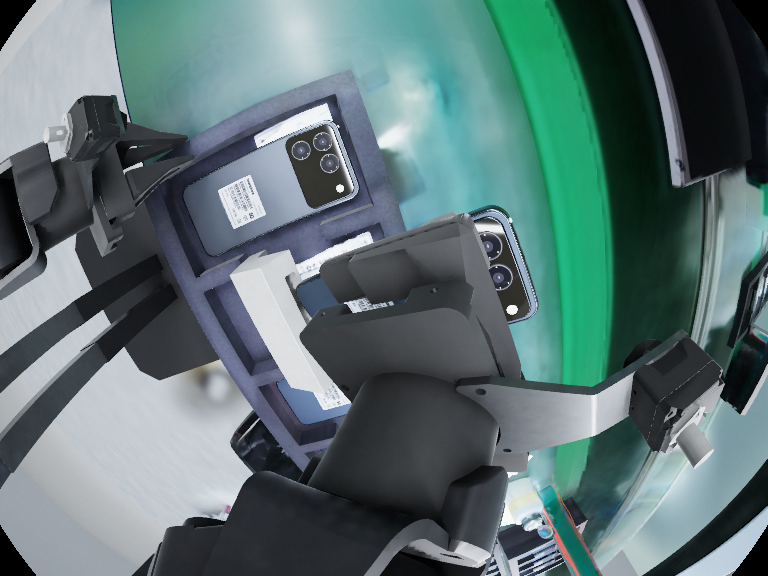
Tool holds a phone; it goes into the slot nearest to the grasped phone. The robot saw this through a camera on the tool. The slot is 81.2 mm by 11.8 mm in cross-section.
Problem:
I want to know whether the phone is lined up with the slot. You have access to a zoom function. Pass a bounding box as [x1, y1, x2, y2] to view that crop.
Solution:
[190, 160, 600, 570]
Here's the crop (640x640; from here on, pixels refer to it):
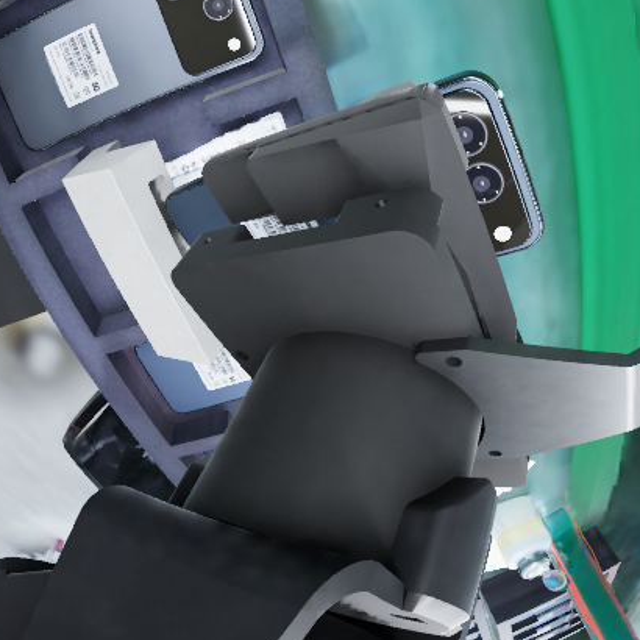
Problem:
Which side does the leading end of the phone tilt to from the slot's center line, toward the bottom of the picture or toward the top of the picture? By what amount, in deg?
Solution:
11° down
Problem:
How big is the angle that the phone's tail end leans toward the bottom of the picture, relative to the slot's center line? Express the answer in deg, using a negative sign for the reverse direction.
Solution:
-11
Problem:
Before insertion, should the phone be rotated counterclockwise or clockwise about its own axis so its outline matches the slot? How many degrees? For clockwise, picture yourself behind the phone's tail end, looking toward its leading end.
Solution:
6° clockwise
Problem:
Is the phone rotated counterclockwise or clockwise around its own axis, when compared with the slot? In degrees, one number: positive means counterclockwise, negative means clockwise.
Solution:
6
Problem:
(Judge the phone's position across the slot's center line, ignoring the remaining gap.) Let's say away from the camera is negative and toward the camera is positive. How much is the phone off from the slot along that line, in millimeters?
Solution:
-6.6 mm
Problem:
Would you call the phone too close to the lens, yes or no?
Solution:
No
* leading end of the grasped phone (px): [203, 257]
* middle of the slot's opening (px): [187, 248]
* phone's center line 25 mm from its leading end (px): [239, 246]
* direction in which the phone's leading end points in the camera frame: [-0.82, 0.28, 0.50]
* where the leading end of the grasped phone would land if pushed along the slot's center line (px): [196, 257]
